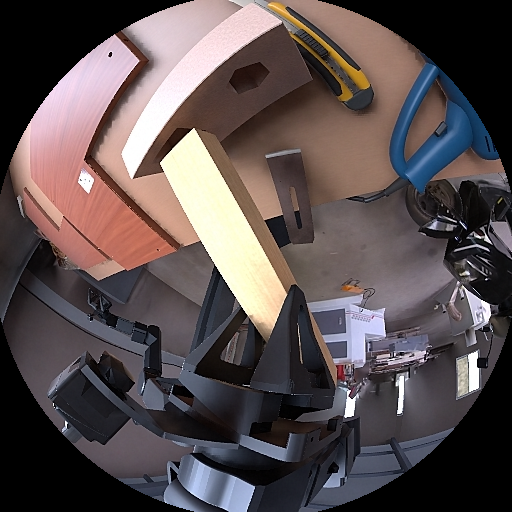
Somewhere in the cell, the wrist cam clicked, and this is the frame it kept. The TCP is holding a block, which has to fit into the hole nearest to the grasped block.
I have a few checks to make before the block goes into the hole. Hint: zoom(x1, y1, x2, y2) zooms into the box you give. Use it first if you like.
zoom(40, 60, 310, 330)
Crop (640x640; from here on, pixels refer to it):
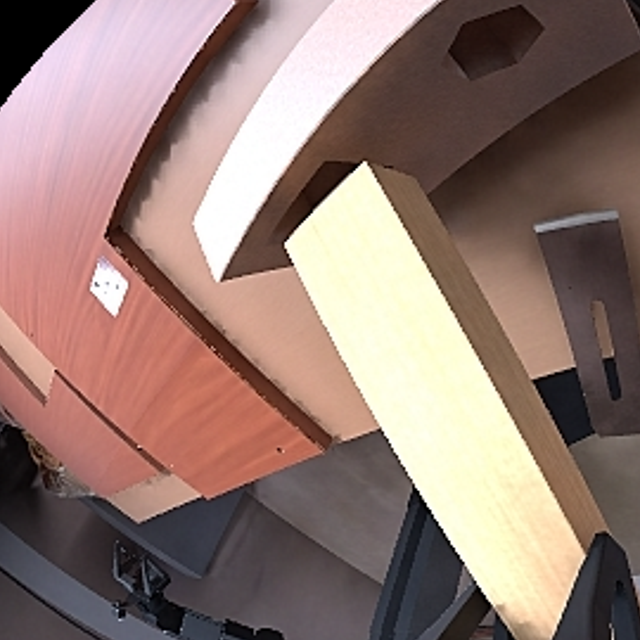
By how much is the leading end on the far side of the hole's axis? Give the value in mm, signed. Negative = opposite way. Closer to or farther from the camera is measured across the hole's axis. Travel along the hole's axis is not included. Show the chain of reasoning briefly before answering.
Leading end at (348, 207), hole at (325, 204)
Gap along the axis ≈ 11.9 mm
Pushed straight in, it lands at (334, 181)
Its miss has a component of 16.3 px toward the camera
Scale that way ≈ 1.39 px/mm
Offset = 16.3 / 1.39 = 11.7 mm
Answer: -11.7
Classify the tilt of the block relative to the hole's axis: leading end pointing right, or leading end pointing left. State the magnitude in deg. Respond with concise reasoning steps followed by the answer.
Leading end at (348, 207)
50 mm back along its center line: (419, 336)
If it were straight, that would be at (420, 336)
The difference has a component of 0.0 px right
At about 3.36 px/mm, that's 0.0 / 3.36 = 0.0 mm
Its rear end leans asin(0.0 / 50) = 0° that way
Answer: 0 degrees
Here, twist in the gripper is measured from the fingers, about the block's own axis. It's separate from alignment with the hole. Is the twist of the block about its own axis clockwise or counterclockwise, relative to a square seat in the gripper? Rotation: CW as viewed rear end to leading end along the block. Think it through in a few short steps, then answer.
Across its leading end, its midline runs from (311, 243) to (391, 168)
Square in the fingers, that would run from (318, 243) to (385, 167)
So it's rolled about 9° clockwise
Answer: Clockwise
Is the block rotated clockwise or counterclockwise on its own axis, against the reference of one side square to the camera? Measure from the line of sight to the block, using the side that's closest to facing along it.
Counterclockwise
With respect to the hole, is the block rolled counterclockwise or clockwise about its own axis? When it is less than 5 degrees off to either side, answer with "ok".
Clockwise
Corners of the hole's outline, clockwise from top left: (324, 160), (393, 166), (326, 238), (262, 246)
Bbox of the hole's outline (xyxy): [262, 160, 393, 246]
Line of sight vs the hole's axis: 60 degrees
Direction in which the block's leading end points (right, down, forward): [-0.48, -0.85, -0.20]
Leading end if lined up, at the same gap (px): (338, 229)
